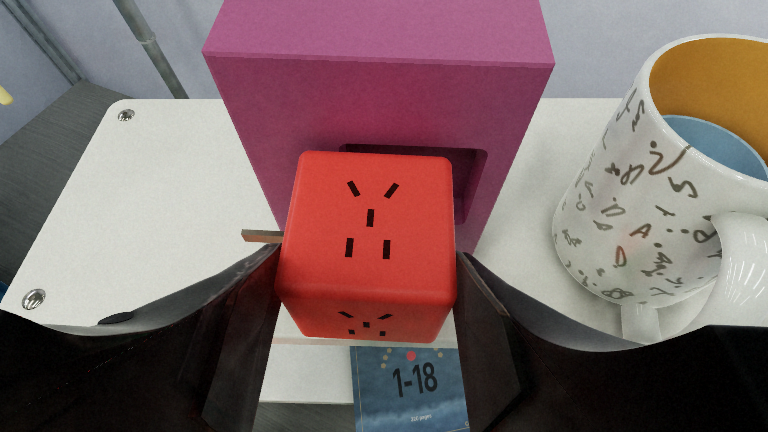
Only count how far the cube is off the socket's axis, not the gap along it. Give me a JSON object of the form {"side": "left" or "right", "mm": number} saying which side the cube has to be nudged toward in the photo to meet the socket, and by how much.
{"side": "right", "mm": 15.4}
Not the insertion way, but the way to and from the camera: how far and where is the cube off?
3.6 mm too close to the camera
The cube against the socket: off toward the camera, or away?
toward the camera
